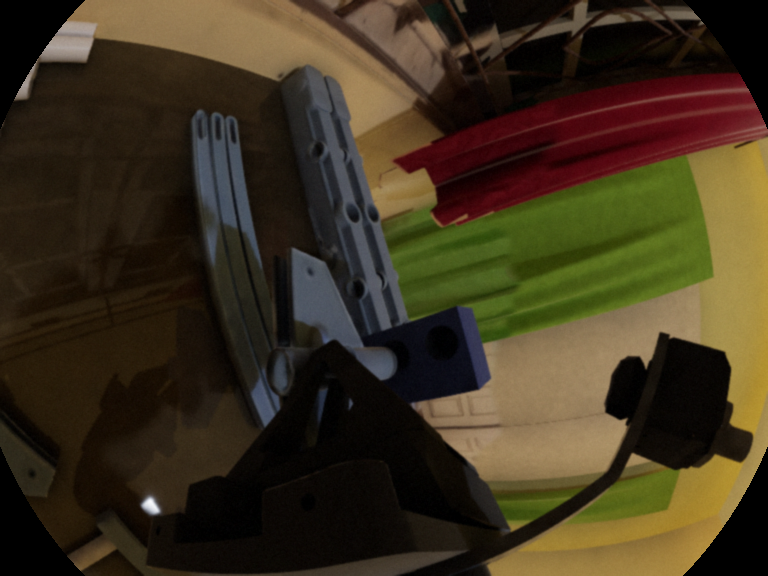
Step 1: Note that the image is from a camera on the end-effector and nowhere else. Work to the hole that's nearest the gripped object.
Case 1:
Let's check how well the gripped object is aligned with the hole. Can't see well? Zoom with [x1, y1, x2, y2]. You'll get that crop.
[340, 300, 440, 400]
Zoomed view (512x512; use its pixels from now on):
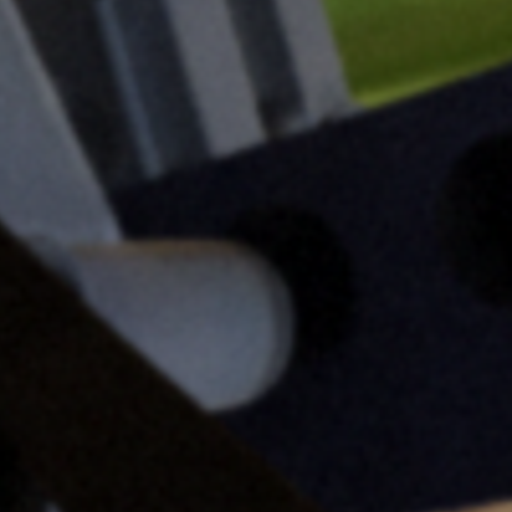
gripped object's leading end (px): (222, 323)
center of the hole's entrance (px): (280, 285)
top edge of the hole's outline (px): (262, 204)
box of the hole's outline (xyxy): [210, 203, 354, 368]
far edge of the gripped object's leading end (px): (154, 336)
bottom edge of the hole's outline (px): (297, 367)
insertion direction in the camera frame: [0.54, 0.10, 0.84]
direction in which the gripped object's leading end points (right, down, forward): [0.54, 0.15, 0.83]
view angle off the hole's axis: 31 degrees
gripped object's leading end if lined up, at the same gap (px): (220, 297)
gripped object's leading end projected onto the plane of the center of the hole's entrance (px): (281, 310)
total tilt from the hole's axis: 3 degrees
